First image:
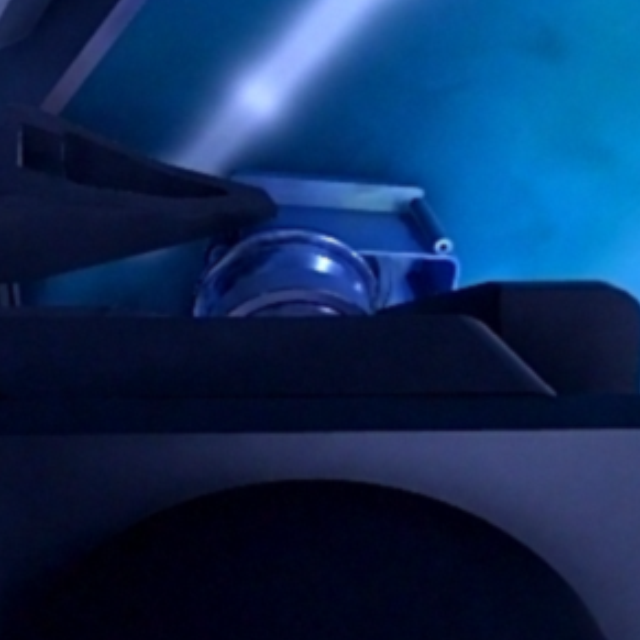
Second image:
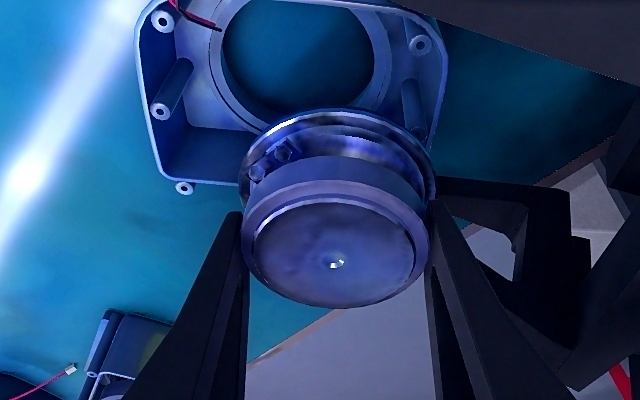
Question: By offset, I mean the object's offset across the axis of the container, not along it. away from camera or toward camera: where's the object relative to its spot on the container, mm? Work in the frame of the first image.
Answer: toward camera, 19.5 mm

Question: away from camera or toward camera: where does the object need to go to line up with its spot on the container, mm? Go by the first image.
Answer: away from camera, 19.5 mm

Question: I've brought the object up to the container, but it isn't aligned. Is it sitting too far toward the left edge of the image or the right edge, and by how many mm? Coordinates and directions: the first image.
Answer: The left edge, 10.3 mm
